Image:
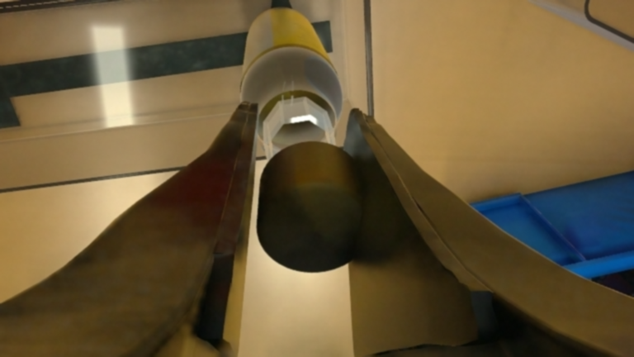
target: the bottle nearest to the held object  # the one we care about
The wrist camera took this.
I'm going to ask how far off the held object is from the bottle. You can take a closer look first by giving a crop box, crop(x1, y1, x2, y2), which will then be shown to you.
crop(210, 60, 400, 250)
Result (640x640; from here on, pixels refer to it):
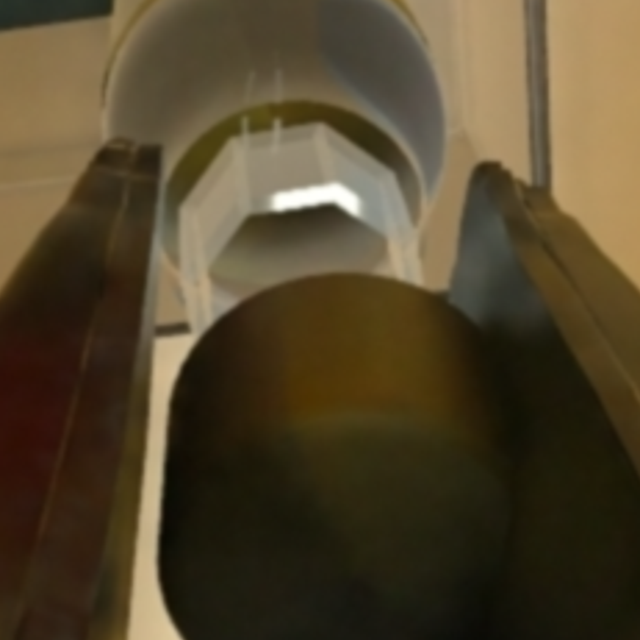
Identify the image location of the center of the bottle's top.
(306, 302)
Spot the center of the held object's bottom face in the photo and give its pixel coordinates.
(341, 423)
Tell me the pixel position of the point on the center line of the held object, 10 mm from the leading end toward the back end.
(348, 499)
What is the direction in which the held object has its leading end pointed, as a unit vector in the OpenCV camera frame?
[-0.06, -0.53, 0.84]
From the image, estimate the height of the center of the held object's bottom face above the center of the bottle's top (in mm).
12.1
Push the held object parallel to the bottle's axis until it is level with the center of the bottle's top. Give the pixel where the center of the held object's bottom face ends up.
(327, 354)
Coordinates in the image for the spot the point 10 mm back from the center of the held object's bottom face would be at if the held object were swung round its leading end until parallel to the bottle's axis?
(354, 490)
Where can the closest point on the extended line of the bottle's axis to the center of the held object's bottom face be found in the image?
(318, 368)
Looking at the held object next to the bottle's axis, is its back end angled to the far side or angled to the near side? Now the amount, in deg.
4° to the far side
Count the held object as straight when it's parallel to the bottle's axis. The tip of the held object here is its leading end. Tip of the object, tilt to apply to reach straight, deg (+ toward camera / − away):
-4°
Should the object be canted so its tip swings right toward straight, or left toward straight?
Left
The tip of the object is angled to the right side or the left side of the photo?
It is angled to the right side.
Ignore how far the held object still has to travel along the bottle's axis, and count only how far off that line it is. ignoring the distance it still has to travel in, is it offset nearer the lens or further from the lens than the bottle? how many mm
further from the lens, 5.2 mm
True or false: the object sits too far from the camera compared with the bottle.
True
